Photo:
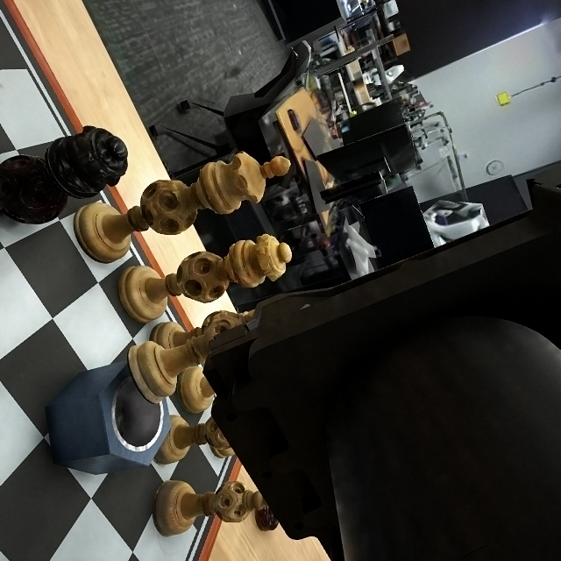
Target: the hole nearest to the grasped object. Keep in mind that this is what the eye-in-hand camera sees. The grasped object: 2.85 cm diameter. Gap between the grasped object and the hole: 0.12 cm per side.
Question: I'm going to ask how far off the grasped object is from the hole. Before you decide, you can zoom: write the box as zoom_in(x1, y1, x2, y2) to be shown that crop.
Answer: zoom_in(60, 250, 310, 500)
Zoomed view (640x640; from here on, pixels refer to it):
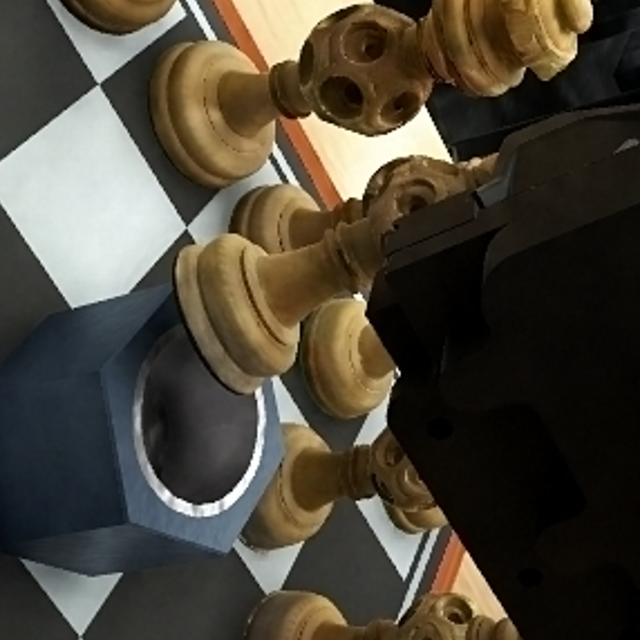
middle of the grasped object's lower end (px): (214, 321)
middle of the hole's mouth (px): (203, 415)
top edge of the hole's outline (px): (190, 330)
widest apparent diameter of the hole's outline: 174 px
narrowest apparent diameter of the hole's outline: 117 px
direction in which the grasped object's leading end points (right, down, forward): [-0.90, 0.44, -0.02]
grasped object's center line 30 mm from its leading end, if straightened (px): (355, 287)
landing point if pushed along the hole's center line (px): (161, 334)
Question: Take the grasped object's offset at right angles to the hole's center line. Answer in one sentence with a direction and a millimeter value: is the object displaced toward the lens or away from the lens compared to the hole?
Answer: It is displaced 7.5 mm toward the lens.
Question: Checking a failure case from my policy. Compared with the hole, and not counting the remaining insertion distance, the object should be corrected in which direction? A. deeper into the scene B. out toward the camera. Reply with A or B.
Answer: A
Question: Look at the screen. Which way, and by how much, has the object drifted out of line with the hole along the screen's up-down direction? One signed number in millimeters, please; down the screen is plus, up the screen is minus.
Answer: -15.8 mm
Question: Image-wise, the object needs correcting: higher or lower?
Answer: Lower
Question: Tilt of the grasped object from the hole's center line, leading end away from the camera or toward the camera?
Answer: toward
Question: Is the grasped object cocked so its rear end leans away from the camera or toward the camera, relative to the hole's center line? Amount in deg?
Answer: away, 19.0°
